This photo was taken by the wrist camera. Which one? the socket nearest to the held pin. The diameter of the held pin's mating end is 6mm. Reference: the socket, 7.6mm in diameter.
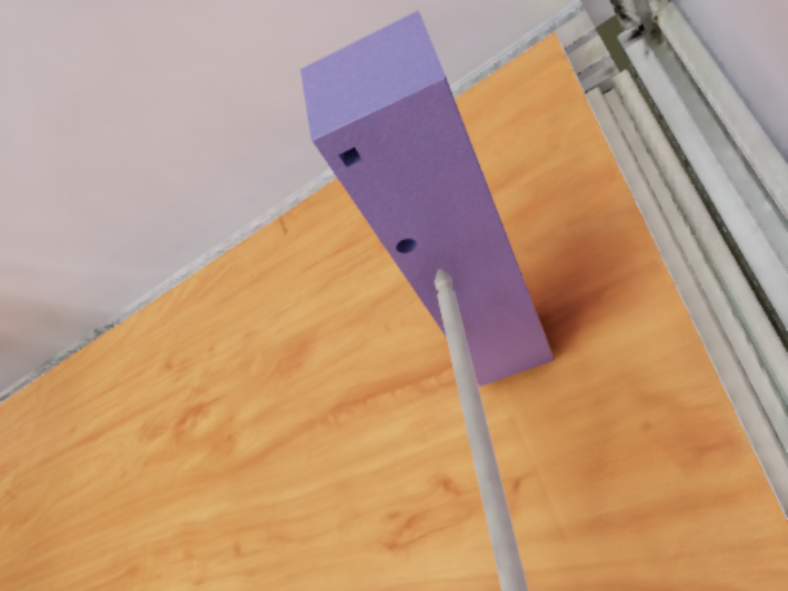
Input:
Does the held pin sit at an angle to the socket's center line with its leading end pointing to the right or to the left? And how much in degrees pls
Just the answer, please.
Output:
3° right

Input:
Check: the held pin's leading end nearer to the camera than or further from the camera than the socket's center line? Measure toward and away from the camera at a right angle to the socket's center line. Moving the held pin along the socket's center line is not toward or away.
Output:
further

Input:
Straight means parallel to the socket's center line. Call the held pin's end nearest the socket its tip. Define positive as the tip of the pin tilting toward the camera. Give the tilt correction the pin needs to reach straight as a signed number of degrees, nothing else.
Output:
7

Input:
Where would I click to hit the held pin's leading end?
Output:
[440, 270]

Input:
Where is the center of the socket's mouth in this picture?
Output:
[406, 246]

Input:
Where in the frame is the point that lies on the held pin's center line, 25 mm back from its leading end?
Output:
[453, 324]

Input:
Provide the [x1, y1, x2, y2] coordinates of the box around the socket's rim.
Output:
[396, 238, 416, 253]

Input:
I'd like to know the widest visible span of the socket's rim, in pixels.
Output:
21

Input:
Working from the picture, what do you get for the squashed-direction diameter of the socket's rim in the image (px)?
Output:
14

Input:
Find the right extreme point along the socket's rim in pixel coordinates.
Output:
[416, 243]

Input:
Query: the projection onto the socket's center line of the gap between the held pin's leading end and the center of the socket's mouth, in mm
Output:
10

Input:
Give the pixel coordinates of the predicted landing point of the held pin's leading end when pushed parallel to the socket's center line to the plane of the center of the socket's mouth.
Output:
[434, 249]
